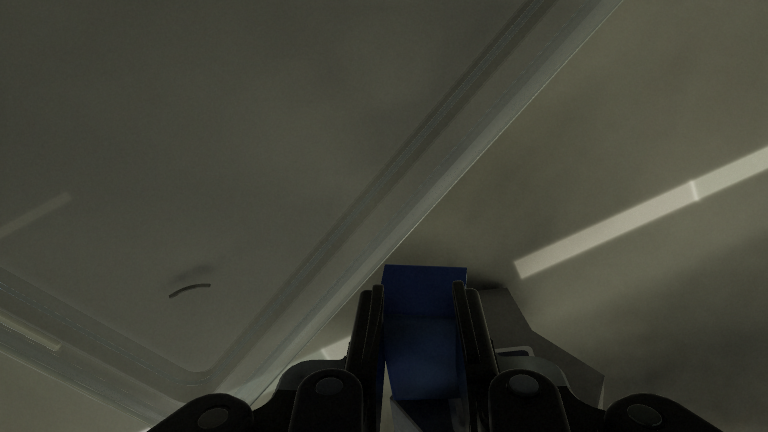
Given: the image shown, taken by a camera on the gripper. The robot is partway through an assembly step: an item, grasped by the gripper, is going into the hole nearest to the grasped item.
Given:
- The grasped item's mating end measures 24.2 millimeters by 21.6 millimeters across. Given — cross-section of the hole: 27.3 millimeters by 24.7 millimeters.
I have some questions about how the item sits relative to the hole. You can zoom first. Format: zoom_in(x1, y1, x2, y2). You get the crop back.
zoom_in(280, 102, 610, 432)
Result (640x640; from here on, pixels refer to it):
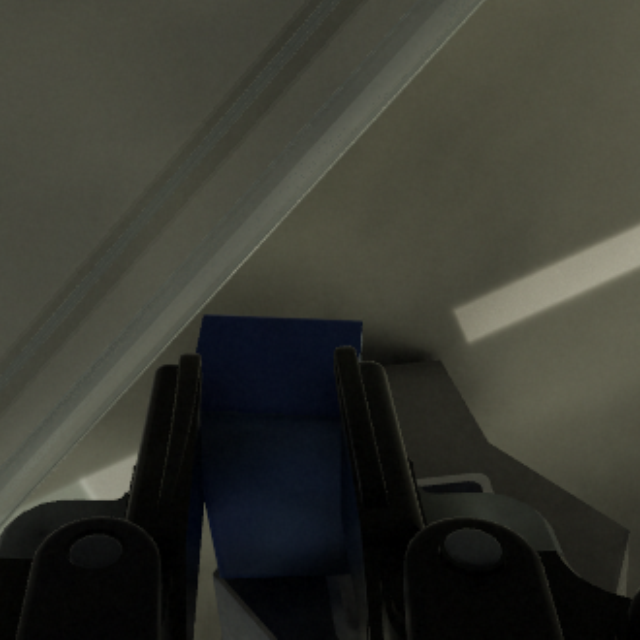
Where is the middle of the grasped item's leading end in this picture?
(291, 523)
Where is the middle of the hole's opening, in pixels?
(419, 549)
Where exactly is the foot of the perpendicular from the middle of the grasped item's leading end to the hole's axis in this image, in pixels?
(418, 536)
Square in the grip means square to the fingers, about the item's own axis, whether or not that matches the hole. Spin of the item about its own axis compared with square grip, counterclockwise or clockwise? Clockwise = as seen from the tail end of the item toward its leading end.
Clockwise
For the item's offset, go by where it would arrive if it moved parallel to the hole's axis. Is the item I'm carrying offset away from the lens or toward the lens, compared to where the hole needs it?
It's offset away from the lens.
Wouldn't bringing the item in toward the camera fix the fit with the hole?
Yes
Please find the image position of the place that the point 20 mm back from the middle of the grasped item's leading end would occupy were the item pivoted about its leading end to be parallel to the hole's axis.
(279, 411)
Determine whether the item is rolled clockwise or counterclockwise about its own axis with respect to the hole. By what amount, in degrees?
Clockwise, 6 degrees
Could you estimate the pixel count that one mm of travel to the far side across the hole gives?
5.0
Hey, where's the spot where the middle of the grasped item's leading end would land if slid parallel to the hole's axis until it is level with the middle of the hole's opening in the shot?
(293, 536)
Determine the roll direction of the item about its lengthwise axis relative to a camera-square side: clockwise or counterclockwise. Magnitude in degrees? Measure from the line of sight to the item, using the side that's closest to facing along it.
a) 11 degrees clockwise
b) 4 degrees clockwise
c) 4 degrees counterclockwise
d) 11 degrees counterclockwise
b
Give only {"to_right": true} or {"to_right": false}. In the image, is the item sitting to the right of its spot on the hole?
{"to_right": false}
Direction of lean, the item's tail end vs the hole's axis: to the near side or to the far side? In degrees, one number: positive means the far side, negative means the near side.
0
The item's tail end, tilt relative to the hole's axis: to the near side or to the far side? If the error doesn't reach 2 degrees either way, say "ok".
ok
